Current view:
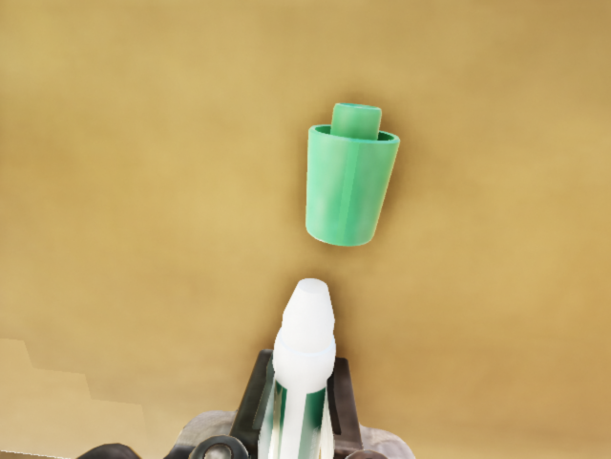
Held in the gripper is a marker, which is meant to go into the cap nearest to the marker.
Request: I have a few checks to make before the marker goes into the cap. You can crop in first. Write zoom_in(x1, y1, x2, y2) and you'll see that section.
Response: zoom_in(200, 120, 510, 430)
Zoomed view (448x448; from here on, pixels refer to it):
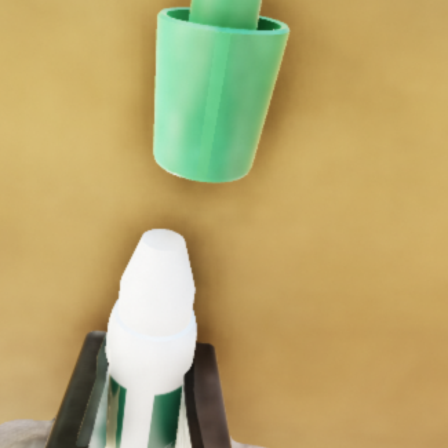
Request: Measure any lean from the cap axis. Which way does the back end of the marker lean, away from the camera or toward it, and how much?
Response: Toward the camera, 3.9 degrees.
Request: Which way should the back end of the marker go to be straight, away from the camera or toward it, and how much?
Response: Away from the camera, 3.9 degrees.
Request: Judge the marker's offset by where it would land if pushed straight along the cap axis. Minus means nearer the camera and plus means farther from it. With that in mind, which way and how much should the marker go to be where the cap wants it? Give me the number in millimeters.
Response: -2.3 mm
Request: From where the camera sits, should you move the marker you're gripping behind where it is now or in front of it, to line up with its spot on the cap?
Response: In front
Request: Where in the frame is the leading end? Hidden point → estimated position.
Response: [163, 239]
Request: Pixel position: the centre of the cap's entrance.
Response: [202, 160]
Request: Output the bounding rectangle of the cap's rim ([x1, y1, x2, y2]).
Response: [158, 143, 246, 180]
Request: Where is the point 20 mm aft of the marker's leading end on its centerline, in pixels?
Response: [152, 326]
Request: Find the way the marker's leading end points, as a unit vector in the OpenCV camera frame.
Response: [0.10, -0.93, -0.35]
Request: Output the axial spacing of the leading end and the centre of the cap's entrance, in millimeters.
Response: 18.0
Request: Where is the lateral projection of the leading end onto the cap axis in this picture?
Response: [188, 250]
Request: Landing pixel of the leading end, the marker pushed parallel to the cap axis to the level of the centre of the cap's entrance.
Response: [174, 151]
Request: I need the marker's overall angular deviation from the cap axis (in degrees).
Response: 3.9
